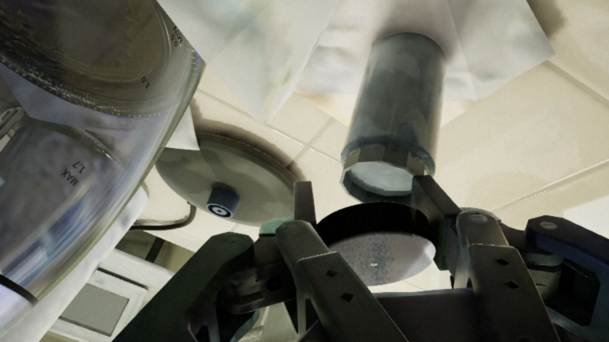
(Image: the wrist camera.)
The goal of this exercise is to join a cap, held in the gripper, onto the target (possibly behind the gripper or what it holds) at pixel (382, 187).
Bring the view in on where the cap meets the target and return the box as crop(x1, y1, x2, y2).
crop(250, 60, 510, 320)
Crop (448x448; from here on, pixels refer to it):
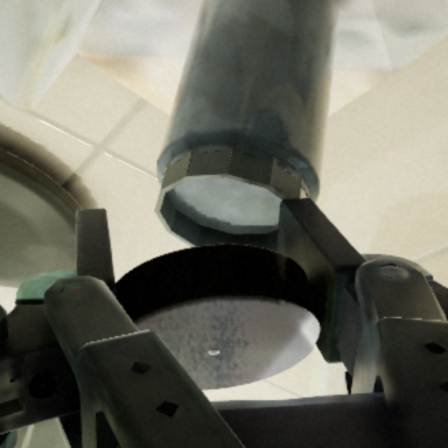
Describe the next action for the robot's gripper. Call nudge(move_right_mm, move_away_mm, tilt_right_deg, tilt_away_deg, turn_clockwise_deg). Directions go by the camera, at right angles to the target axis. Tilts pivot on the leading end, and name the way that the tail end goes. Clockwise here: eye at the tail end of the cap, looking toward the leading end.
nudge(1.6, 10.7, -18, 4, 0)
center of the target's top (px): (228, 219)
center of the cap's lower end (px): (205, 299)
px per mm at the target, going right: 4.0
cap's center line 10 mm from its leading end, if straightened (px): (197, 340)
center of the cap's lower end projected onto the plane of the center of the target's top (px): (226, 195)
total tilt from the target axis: 18.2°
